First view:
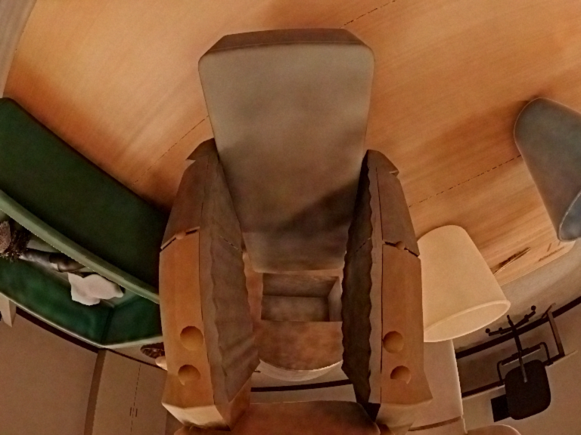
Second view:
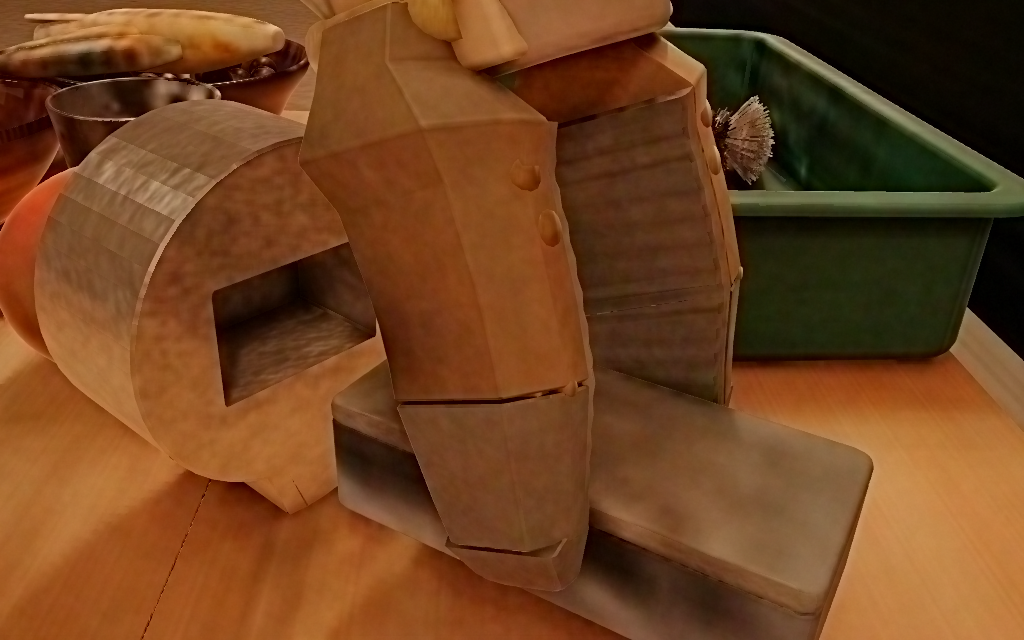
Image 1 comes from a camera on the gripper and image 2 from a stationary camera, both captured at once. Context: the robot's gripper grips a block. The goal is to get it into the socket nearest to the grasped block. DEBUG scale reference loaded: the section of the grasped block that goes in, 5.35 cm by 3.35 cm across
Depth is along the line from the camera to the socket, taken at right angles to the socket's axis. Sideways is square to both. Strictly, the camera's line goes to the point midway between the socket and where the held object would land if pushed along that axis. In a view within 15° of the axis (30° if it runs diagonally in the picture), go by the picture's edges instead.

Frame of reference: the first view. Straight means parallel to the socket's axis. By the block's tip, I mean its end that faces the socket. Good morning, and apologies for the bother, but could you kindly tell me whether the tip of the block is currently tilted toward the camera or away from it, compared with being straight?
Away

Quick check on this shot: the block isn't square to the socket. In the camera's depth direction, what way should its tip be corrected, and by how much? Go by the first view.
Toward the camera, 3°

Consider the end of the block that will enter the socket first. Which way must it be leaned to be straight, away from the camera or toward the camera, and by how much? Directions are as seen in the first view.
Toward the camera, 3°

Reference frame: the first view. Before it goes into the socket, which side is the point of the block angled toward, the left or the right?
It's angled toward the right.

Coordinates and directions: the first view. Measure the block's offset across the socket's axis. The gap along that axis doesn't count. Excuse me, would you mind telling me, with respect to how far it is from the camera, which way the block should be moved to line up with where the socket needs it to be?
Nearer the camera

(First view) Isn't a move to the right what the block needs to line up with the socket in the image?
Yes

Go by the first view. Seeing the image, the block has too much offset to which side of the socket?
The left

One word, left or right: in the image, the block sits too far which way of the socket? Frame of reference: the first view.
left
